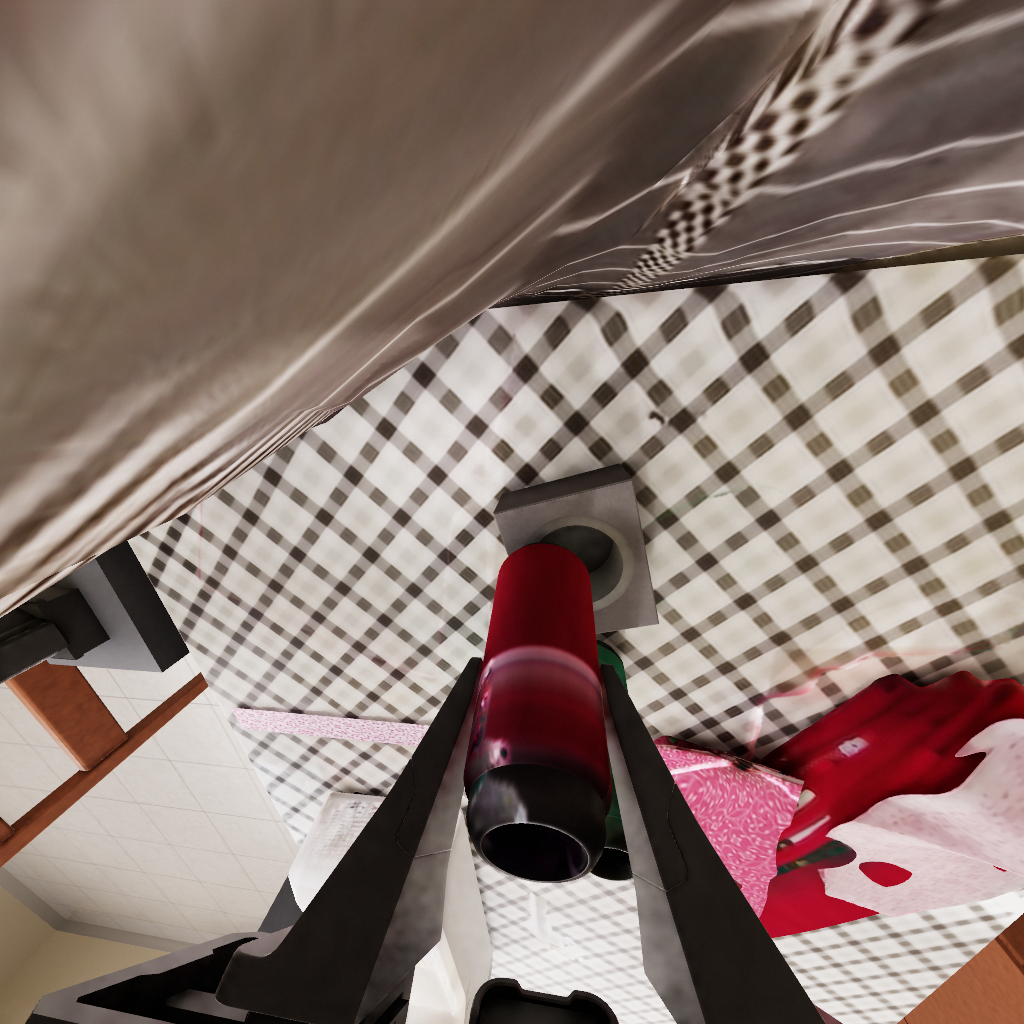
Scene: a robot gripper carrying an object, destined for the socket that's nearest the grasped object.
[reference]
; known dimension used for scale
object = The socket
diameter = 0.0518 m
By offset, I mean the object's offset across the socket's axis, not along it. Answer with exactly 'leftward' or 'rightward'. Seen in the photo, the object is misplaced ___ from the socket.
leftward

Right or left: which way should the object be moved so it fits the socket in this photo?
right

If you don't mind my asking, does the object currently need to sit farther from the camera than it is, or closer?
closer

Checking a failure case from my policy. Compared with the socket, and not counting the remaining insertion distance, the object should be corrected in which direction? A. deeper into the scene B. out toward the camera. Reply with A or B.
B

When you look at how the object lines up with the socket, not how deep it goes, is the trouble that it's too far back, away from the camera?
Yes
